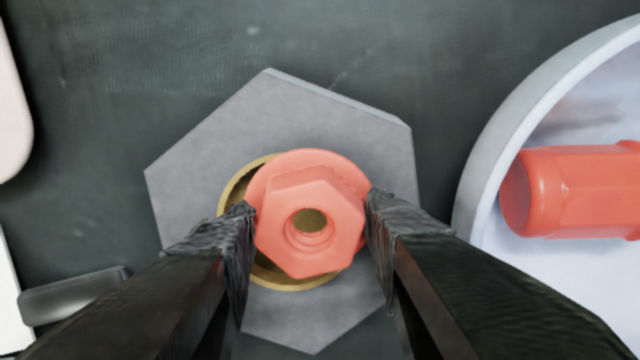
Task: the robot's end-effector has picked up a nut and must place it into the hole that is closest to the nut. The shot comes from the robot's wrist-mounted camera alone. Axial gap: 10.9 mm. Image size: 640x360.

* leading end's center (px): (309, 209)
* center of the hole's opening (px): (289, 224)
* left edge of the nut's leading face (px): (243, 204)
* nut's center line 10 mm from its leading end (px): (309, 227)
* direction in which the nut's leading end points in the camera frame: [-0.01, -0.36, 0.93]
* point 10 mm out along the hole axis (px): (287, 236)
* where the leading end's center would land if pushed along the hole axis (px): (310, 198)
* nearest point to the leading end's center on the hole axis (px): (287, 237)

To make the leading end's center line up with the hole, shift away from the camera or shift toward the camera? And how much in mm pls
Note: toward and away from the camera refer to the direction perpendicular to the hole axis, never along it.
8.1 mm away

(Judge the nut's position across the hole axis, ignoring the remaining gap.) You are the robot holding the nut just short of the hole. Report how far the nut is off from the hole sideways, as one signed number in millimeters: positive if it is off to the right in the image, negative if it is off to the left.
+5.2 mm

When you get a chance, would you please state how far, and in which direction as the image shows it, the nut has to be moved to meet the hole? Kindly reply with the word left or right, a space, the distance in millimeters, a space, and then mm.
left 5.2 mm

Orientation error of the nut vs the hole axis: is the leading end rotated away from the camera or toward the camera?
toward

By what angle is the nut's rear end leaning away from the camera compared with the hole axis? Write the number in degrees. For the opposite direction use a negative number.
7.1
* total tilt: 7.2°
